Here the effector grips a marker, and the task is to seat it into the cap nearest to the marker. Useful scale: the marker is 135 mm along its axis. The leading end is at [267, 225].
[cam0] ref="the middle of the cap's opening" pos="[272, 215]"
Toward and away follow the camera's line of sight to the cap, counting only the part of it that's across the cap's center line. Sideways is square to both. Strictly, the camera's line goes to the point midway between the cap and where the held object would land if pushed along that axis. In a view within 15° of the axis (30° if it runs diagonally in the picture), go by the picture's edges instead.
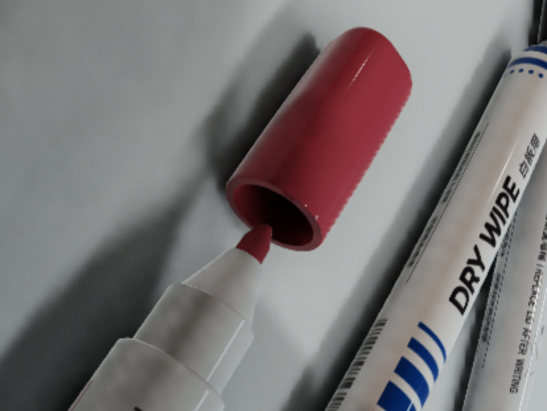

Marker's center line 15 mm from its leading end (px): [207, 317]
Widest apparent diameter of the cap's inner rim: 92 px
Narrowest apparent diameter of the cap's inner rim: 43 px
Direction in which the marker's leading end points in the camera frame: [0.45, -0.64, 0.62]
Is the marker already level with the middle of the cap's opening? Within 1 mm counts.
No
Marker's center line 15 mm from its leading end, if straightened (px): [206, 316]
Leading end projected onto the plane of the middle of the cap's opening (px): [278, 209]
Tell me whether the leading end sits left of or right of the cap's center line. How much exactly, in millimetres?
0.2 mm right
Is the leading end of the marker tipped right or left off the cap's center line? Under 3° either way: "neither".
neither
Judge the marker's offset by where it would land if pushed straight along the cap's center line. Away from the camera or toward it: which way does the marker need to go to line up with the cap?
away
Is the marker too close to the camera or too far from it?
Too close
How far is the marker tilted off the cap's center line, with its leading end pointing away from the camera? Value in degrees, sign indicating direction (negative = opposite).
-0.5
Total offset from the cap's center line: 2.5 mm
